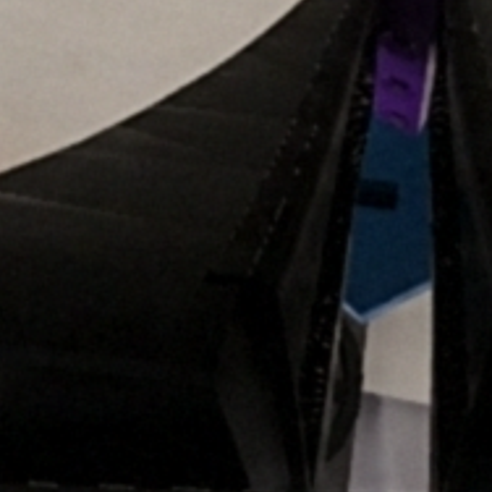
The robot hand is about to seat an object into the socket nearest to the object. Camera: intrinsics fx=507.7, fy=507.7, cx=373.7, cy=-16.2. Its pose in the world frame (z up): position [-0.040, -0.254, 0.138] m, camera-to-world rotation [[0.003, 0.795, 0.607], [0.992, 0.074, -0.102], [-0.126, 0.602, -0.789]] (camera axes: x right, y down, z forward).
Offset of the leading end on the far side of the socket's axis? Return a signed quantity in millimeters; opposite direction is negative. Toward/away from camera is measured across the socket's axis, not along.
+9
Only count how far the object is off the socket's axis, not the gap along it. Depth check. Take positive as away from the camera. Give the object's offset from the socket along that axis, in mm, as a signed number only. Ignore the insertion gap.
+9
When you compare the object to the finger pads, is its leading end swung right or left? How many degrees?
0 degrees
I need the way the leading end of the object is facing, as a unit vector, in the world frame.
[0.96, -0.02, -0.27]
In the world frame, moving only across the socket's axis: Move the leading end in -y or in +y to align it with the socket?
-y
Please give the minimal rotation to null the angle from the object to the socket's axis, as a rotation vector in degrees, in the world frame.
[0, -2, 1]
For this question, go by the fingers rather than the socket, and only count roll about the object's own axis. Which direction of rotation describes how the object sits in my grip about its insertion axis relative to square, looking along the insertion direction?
Clockwise
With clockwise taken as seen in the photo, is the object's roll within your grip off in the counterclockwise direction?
No
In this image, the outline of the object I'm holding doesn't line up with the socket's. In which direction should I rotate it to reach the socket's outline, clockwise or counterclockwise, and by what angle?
Counterclockwise, 20°.
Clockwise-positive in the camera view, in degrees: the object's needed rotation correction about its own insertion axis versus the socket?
-20°
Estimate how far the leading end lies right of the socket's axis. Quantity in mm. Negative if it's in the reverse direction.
+9
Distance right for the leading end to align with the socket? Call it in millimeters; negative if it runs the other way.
-9
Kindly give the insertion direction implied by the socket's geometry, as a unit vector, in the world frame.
[0.97, 0.00, -0.24]
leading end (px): [400, 117]
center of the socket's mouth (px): [373, 193]
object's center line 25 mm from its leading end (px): [403, 73]
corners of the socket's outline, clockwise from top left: [352, 177], [398, 182], [395, 210], [348, 204]
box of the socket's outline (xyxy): [348, 177, 398, 210]
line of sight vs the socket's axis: 16 degrees
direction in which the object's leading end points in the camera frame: [0.02, 0.60, 0.80]
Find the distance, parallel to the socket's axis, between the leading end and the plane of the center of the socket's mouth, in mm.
Hard to tell at this size: probably 20 to 38 mm. A closer look would settle it.
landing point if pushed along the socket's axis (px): [400, 163]
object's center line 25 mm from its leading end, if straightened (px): [401, 70]
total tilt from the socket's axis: 2 degrees
